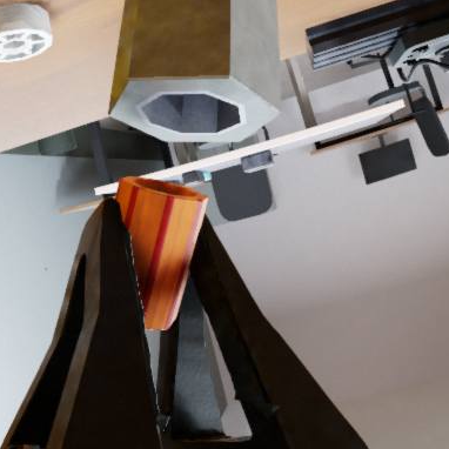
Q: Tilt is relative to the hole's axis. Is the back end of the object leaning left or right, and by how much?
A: Left, 9°

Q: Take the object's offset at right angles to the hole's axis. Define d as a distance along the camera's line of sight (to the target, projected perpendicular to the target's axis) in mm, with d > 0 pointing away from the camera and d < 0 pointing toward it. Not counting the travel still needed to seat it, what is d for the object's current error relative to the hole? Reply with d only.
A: 10

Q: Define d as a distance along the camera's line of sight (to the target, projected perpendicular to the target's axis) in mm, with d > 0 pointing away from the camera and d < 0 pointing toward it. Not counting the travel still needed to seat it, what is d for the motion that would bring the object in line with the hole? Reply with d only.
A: -10

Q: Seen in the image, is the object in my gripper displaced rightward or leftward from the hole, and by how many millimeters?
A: Leftward, 5 mm

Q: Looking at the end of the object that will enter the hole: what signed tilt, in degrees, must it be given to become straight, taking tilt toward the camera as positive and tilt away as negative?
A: -23°
